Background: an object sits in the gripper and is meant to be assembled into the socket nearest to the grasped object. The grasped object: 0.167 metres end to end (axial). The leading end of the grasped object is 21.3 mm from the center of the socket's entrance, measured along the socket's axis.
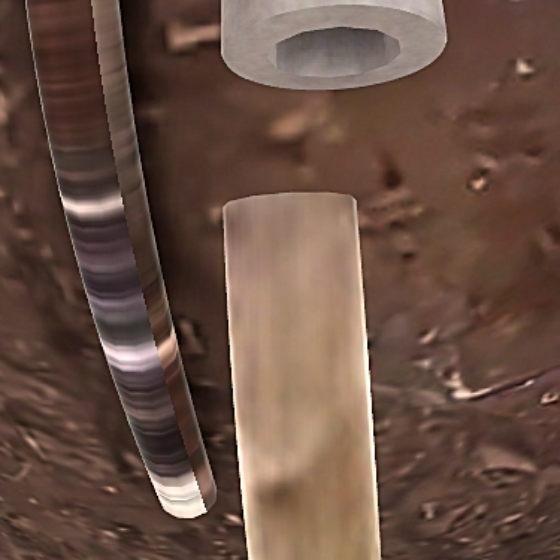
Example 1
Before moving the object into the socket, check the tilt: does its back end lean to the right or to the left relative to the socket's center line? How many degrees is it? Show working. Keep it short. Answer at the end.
Leading end at [289, 204]
30 mm back along its center line: [303, 420]
If it were straight, that would be at [302, 418]
The difference has a component of 1.8 px to the right
At about 7.38 px/mm, that's 1.8 / 7.38 = 0.2 mm
Its back end leans asin(0.2 / 30) = 0° that way
Answer: 0°

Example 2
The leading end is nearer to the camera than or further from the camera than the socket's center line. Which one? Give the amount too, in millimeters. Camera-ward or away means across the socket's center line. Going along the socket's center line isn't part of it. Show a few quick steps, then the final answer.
Leading end at [289, 204], socket at [334, 54]
Gap along the axis ≈ 21.3 mm
Pushed straight in, it lands at [283, 59]
Its miss has a component of 1.7 px further from the camera
Scale that way ≈ 2.51 px/mm
Offset = 1.7 / 2.51 = 0.7 mm
Answer: 0.7 mm further
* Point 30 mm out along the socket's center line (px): [349, 263]
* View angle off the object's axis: 81°
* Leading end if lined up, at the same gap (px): [344, 200]
